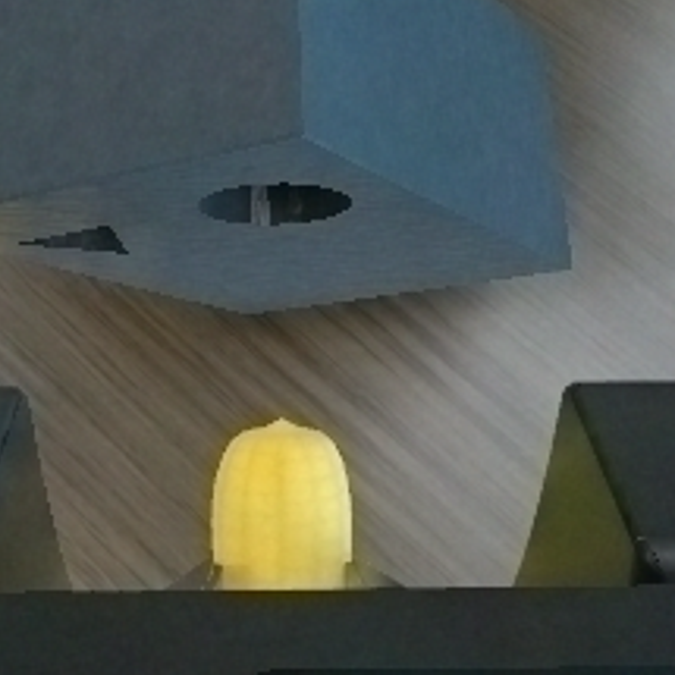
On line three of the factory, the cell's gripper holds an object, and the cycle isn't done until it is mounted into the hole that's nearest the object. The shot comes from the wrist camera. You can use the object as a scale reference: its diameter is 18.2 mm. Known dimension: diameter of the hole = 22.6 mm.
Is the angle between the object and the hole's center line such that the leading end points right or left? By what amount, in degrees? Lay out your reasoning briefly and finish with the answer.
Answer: Leading end at [280, 418]
20 mm back along its center line: [282, 582]
If it were straight, that would be at [284, 587]
The difference has a component of 2.3 px left
At about 7.88 px/mm, that's 2.3 / 7.88 = 0.3 mm
Its rear end leans asin(0.3 / 20) = 1° that way, so its leading end points right
So: right, 1°
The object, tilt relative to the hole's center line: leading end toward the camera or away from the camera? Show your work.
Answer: If it were straight, the object would be seen about 85° from end-on
It's seen about 97° from end-on
Its rear end leans 97 - 85 = 12° away from the camera, so its leading end points toward the camera
So: toward
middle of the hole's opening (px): [274, 205]
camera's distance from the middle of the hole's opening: 17.2 cm
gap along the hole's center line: 29.5 mm
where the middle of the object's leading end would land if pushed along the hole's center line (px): [275, 200]
